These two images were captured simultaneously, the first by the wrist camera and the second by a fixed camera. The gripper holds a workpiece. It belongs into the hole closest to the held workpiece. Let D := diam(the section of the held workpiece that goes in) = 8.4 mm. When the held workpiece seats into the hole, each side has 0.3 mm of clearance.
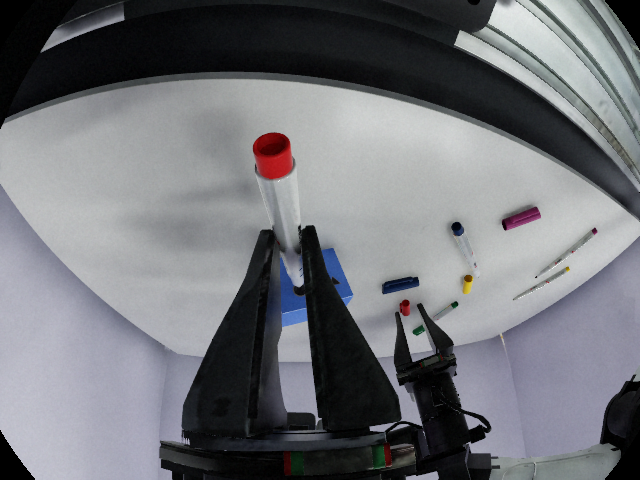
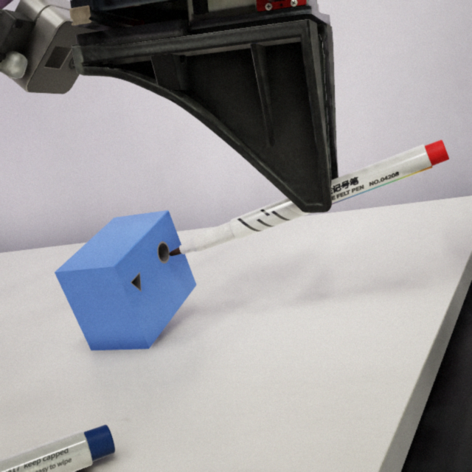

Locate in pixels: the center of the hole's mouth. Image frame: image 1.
(300,289)
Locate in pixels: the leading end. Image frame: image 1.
(299,286)
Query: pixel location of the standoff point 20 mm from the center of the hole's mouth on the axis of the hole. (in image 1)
(303,276)
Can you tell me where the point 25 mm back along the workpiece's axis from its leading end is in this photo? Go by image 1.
(297,276)
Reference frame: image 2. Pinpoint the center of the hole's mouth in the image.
(163,252)
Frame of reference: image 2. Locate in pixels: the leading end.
(169,254)
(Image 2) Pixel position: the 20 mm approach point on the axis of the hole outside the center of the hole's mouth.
(199,248)
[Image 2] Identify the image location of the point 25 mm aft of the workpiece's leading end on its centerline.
(214,237)
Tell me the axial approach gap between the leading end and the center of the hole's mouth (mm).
3
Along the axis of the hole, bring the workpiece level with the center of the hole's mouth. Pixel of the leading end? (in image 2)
(165,255)
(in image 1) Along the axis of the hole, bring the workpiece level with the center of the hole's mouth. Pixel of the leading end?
(298,287)
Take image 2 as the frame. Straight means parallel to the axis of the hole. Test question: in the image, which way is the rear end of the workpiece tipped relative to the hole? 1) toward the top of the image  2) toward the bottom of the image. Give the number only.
1
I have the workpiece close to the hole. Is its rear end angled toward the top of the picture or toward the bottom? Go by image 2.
Top
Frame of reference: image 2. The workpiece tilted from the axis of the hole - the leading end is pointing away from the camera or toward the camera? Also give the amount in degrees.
7° toward
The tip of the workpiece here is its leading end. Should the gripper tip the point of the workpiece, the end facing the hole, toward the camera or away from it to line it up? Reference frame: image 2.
Away from it
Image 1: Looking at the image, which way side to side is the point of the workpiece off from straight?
Right
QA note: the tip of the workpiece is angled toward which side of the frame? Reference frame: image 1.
Right
